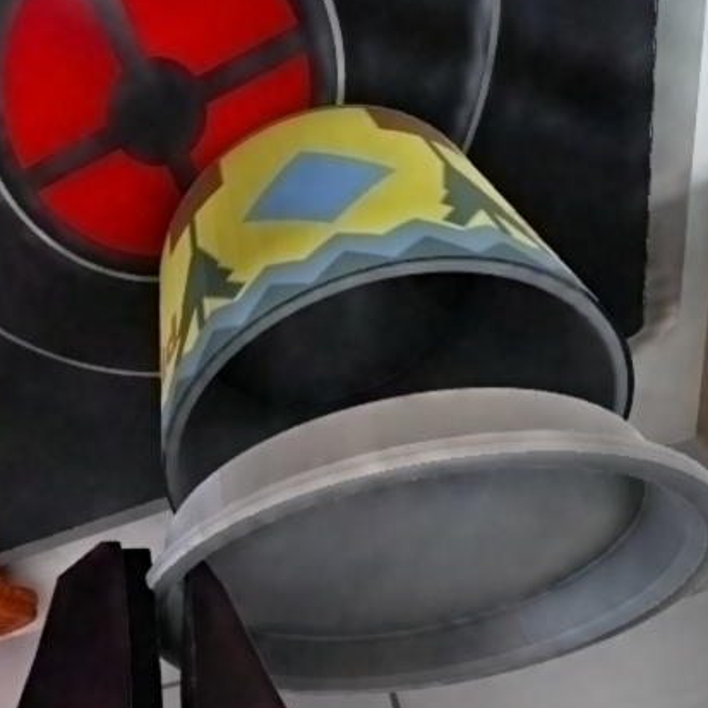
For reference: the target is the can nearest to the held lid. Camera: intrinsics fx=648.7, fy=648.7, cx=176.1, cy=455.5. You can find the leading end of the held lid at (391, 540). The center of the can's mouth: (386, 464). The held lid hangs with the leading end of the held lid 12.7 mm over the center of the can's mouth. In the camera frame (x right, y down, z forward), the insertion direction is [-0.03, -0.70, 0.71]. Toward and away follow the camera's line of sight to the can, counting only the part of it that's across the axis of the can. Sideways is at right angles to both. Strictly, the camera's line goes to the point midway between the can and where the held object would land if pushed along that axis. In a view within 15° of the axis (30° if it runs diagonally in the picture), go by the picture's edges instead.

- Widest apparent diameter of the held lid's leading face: 496 px
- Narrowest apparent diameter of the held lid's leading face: 224 px
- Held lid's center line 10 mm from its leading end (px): (411, 615)
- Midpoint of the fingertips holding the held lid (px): (162, 613)
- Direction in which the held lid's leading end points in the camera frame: [-0.04, -0.80, 0.59]
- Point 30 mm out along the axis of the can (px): (458, 662)
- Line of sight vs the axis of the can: 48°
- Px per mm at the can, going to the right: 7.4
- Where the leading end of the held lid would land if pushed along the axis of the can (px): (367, 469)
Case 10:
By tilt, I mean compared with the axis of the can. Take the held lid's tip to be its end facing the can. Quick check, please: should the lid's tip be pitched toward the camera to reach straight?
No
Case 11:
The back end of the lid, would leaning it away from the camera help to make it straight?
No
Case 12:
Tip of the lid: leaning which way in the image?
Right
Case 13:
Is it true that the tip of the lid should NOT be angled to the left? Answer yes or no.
no
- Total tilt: 9°
